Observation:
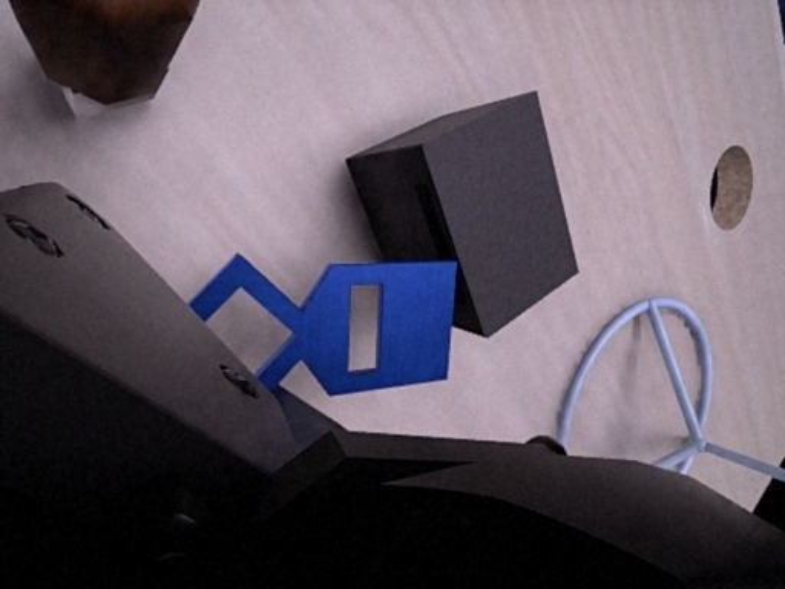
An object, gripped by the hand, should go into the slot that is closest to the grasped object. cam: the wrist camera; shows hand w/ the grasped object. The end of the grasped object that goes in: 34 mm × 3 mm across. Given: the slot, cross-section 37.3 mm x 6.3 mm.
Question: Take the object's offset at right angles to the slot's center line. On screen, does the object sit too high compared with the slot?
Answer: No

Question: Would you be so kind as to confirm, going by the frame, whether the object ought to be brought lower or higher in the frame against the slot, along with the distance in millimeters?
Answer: Higher, 19 mm

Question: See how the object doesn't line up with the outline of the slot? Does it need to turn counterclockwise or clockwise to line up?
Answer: counterclockwise

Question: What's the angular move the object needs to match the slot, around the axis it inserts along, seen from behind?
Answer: 3 degrees counterclockwise

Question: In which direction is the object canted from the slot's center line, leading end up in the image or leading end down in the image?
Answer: down
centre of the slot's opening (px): (441, 246)
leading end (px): (450, 320)
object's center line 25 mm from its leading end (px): (365, 328)
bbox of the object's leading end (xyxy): [443, 259, 457, 379]
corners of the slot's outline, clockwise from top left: (413, 184), (426, 183), (467, 304), (453, 301)
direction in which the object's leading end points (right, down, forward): [0.91, -0.05, 0.41]
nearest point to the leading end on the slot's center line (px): (414, 261)
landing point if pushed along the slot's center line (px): (475, 303)
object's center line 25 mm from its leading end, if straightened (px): (377, 369)
